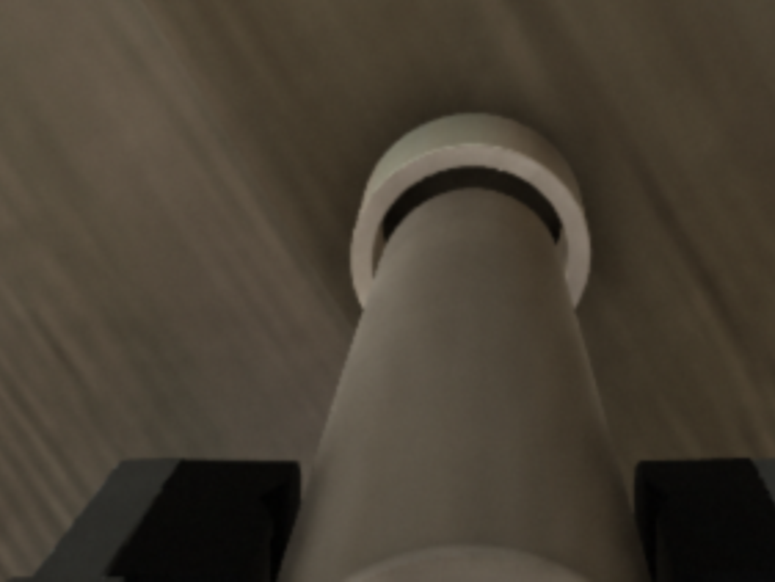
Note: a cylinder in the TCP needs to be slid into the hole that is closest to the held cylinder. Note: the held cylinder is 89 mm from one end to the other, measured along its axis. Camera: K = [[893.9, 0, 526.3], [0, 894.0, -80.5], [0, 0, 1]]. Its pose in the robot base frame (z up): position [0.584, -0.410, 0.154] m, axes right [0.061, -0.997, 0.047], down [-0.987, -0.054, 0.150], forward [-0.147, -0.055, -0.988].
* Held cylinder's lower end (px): [470, 280]
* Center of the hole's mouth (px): [470, 259]
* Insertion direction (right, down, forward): [-0.05, -0.15, 0.99]
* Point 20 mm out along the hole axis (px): [468, 331]
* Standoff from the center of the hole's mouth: 7.2 mm
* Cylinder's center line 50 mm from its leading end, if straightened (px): [462, 544]
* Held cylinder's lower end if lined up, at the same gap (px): [469, 283]
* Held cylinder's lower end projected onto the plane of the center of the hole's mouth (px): [470, 256]
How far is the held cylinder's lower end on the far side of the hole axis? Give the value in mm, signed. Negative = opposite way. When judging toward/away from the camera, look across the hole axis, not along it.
-0.4
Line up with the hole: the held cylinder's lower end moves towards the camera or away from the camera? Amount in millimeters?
Away, 0.4 mm
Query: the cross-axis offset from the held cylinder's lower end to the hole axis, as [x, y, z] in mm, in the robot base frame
[-0.4, 0.0, 0.0]
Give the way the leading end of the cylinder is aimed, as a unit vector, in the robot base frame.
[-0.19, -0.01, -0.98]
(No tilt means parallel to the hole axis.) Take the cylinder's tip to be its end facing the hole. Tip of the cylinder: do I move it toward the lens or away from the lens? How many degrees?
Toward the lens, 11°
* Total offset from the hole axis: 0.4 mm
